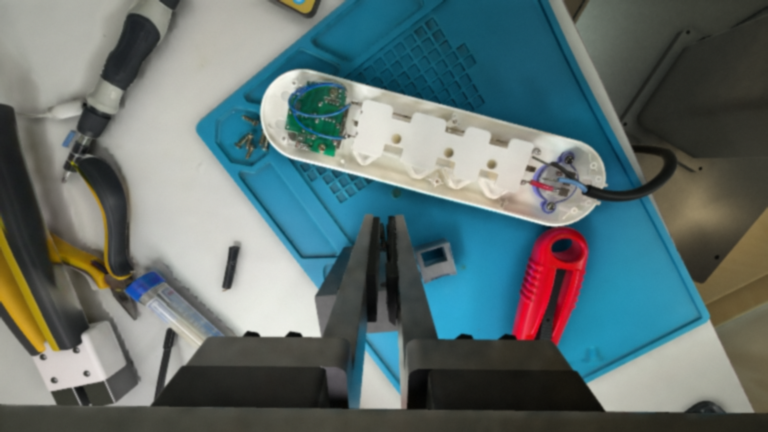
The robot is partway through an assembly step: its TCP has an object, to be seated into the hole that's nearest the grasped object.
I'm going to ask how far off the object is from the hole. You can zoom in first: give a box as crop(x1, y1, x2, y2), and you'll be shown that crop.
crop(330, 220, 440, 330)
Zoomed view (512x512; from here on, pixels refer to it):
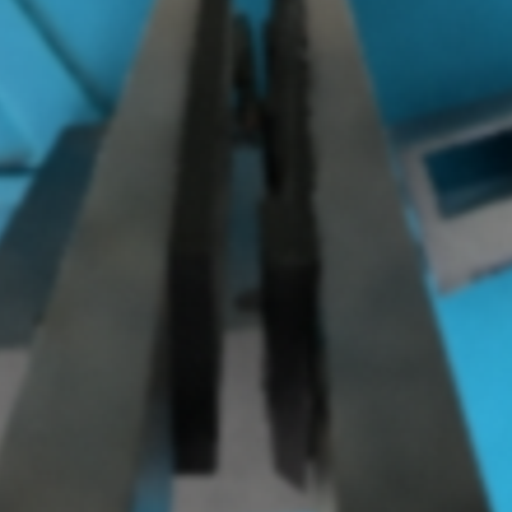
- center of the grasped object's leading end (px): [253, 147]
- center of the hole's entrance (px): [266, 299]
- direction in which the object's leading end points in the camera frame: [0.11, 0.98, 0.19]
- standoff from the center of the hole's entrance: 15.8 mm
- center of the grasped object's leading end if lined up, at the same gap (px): [249, 153]
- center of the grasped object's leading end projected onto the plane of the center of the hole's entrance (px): [269, 291]
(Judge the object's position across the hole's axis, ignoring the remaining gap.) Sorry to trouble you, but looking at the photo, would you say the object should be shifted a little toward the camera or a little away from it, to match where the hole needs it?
toward
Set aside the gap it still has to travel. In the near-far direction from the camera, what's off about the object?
It's too far from the camera.
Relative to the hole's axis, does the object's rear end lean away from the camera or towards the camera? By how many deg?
away, 0.1 degrees
